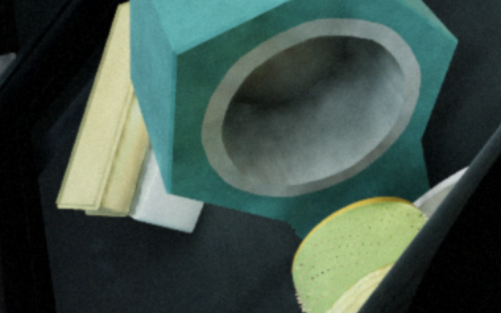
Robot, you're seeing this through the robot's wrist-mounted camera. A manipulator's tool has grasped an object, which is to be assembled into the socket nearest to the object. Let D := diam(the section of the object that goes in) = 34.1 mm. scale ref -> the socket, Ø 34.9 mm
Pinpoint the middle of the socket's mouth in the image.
(319, 116)
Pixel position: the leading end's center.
(360, 248)
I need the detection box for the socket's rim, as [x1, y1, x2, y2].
[221, 35, 404, 184]
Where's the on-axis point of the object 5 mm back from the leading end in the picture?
(371, 270)
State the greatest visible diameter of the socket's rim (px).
193
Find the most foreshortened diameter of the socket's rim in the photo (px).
134
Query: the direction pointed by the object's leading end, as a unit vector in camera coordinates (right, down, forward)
[-0.44, -0.61, 0.66]
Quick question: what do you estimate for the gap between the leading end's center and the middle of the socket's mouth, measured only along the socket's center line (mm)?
21.7
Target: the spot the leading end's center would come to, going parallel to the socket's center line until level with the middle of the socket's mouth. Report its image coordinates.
(314, 163)
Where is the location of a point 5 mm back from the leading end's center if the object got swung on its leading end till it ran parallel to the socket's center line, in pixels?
(372, 271)
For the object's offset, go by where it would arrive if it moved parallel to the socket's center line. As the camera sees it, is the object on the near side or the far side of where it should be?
the far side
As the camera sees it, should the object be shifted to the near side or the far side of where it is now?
the near side
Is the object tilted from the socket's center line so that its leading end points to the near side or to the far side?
Far side
